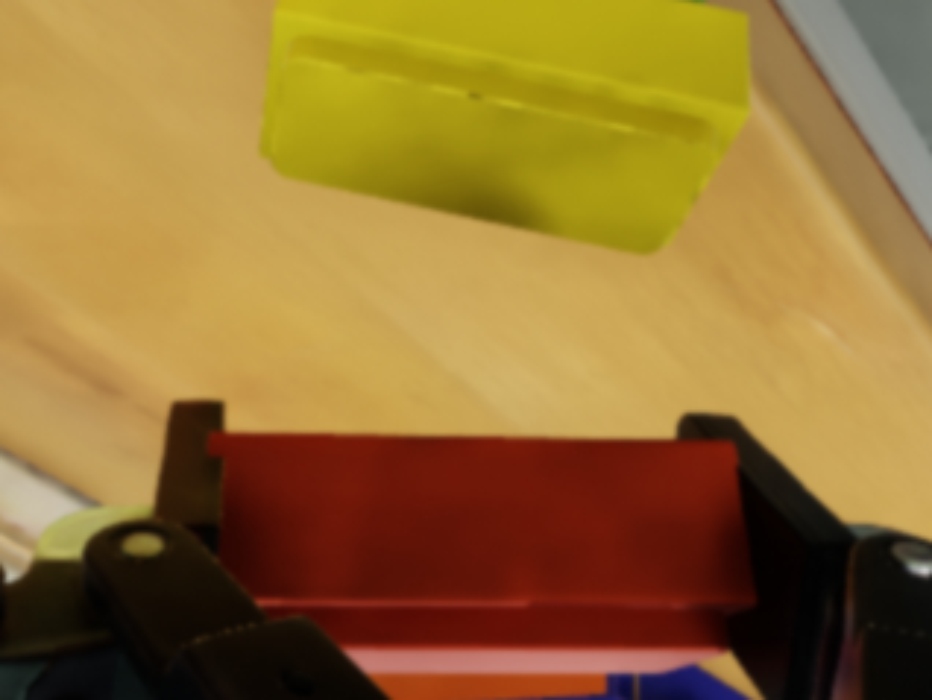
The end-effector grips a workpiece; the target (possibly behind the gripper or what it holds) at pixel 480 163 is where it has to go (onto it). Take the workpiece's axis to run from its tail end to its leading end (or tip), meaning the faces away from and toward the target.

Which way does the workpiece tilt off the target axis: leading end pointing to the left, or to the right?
left
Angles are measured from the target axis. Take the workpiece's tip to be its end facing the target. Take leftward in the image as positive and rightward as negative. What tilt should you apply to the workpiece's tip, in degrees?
-11°
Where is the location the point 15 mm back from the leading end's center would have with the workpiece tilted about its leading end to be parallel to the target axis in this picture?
(435, 579)
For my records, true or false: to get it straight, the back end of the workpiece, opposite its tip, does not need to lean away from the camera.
True
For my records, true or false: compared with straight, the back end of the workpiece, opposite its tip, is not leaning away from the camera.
False
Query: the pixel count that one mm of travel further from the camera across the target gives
4.5
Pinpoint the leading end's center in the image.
(450, 468)
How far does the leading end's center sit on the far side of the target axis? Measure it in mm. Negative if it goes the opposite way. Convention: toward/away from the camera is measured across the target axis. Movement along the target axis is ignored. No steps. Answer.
15.6
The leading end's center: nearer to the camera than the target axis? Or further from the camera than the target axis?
further
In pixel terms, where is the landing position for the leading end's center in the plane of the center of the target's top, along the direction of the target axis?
(483, 230)
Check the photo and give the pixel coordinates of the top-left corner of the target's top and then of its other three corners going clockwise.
(281, 54), (726, 149), (657, 261), (267, 176)
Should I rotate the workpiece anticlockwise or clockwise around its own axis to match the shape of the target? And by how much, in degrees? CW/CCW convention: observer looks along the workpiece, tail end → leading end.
0°
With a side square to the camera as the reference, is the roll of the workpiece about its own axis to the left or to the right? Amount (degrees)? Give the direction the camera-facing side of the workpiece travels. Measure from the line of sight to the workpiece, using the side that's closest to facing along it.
12° right
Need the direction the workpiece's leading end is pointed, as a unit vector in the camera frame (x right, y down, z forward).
[0.00, -0.89, 0.45]
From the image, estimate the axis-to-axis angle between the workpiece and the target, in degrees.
15
